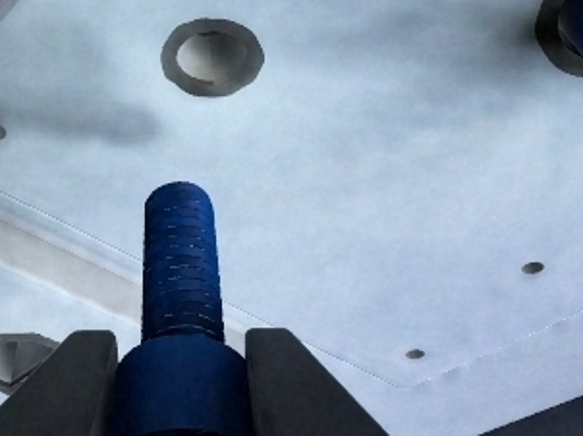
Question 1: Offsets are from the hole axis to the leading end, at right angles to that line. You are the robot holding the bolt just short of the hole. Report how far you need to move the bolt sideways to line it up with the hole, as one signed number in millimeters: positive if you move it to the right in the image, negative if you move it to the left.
+5 mm
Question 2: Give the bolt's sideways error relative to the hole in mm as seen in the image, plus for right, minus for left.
-5 mm
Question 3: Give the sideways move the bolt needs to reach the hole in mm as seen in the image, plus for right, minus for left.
+5 mm
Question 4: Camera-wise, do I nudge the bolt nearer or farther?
nearer
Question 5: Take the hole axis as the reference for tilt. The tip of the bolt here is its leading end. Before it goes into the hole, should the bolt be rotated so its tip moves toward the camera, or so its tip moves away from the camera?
It should be rotated so its tip moves toward the camera.
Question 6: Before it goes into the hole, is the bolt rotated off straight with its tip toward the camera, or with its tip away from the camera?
It's rotated with its tip away from the camera.
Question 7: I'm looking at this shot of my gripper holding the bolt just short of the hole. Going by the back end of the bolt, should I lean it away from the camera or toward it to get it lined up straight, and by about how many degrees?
Away from the camera, 8°
